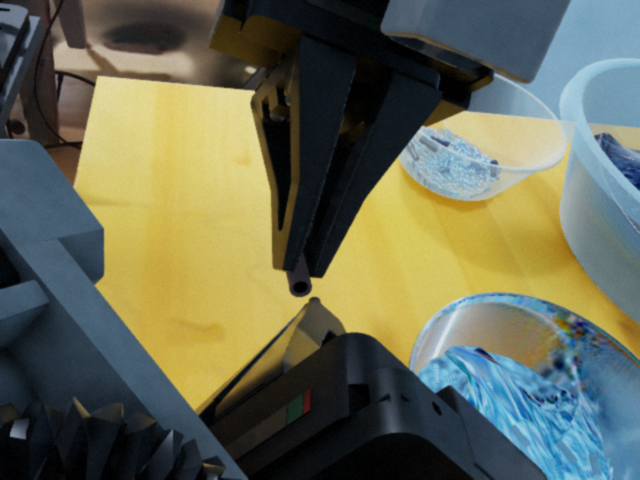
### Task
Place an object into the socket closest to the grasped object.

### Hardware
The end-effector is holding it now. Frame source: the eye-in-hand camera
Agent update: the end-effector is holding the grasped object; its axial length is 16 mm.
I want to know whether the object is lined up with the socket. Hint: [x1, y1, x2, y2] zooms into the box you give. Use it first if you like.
[270, 220, 370, 320]
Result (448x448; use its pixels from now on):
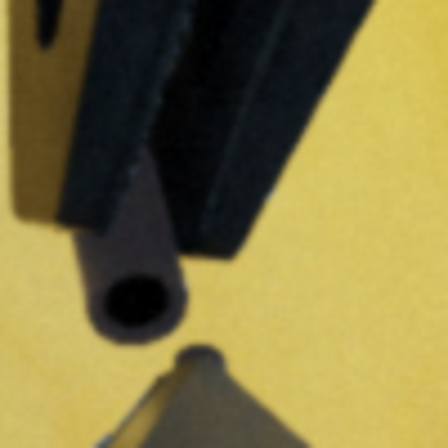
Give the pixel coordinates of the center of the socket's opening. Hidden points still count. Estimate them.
(138,305)
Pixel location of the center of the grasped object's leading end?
(200,365)
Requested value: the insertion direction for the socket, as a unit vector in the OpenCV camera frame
[-0.14, -0.54, 0.83]
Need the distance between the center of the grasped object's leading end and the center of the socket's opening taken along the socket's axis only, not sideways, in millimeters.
1.8 mm
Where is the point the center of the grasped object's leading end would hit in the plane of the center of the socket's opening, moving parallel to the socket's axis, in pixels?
(197,351)
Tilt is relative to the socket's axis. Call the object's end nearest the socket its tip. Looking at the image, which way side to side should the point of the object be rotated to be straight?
Left
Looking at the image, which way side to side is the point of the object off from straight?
Right
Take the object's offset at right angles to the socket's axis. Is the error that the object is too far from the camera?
Yes
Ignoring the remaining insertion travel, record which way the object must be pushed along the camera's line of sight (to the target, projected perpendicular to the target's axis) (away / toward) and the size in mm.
Toward, 6.1 mm
